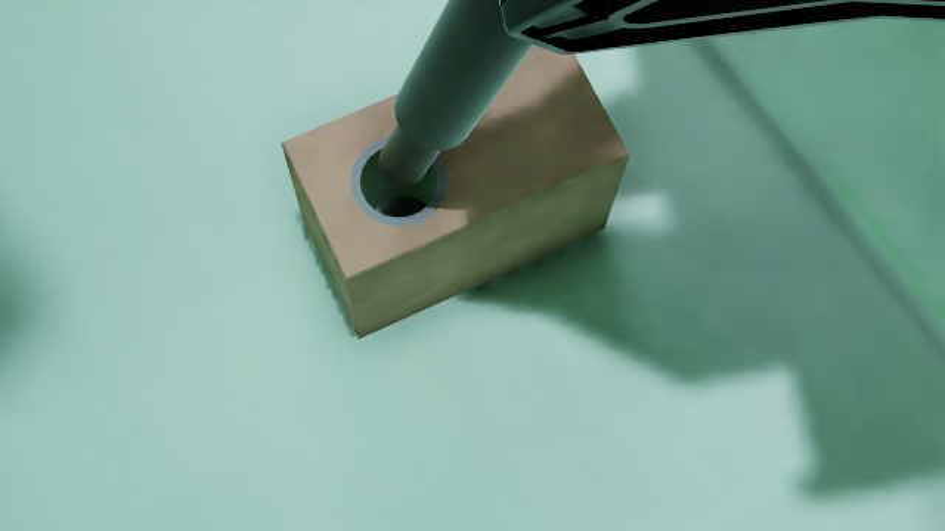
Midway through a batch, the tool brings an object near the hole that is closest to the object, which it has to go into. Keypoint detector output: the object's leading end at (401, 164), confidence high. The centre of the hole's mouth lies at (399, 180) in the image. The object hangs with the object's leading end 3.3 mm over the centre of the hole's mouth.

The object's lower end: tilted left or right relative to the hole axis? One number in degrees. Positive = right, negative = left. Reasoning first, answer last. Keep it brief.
Lower end at (401, 164)
30 mm back along its center line: (445, 94)
If it were straight, that would be at (395, 83)
The difference has a component of 48.8 px right
At about 7.2 px/mm, that's 48.8 / 7.2 = 6.8 mm
Its upper end leans asin(6.8 / 30) = 13° that way, so its lower end points left
=> -13

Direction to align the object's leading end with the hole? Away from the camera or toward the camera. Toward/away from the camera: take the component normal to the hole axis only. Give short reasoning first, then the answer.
Lower end at (401, 164), hole at (399, 180)
Gap along the axis ≈ 3.3 mm
Pushed straight in, it lands at (402, 172)
Its miss has a component of 8.4 px away from the camera
Scale that way ≈ 5.75 px/mm
Offset = 8.4 / 5.75 = 1.5 mm
=> Toward

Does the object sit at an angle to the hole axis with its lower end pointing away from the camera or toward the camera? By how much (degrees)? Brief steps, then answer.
Lower end at (401, 164)
30 mm back along its center line: (445, 94)
If it were straight, that would be at (395, 83)
The difference has a component of 12.4 px toward the camera
At about 6.57 px/mm, that's 12.4 / 6.57 = 1.9 mm
Its upper end leans asin(1.9 / 30) = 4° that way, so its lower end points away from the camera
=> Away, 4°

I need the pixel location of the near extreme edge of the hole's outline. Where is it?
(401, 217)

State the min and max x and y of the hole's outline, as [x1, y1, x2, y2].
[360, 144, 437, 217]

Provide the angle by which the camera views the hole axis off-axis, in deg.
21°

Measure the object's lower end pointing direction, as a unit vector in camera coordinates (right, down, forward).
[-0.25, 0.25, 0.93]

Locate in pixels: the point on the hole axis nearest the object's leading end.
(398, 173)
